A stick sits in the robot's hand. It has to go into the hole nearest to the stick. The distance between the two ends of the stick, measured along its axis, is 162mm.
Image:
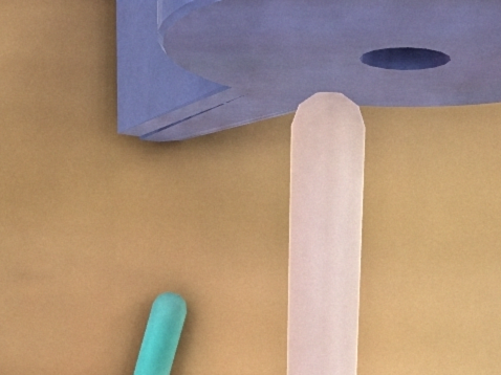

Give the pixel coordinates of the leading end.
(328, 93)

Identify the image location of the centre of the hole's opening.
(405, 59)

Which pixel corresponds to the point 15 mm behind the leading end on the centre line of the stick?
(326, 240)

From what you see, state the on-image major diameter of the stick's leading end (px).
62

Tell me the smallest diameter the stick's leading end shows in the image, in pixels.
7

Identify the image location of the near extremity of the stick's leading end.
(327, 89)

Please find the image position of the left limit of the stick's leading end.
(297, 92)

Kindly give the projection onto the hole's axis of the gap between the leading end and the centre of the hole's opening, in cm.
0.47

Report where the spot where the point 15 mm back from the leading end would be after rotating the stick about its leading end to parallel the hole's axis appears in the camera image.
(325, 240)

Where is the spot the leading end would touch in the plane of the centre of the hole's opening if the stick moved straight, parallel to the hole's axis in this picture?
(329, 45)

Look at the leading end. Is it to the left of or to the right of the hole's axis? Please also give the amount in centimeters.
0.79 cm left

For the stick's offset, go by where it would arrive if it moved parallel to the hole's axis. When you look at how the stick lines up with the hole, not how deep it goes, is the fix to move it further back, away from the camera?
Yes

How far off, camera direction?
5.1 mm too close to the camera.

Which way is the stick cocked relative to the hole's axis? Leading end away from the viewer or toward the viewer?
toward

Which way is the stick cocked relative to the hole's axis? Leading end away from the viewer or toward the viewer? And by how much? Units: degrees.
6° toward
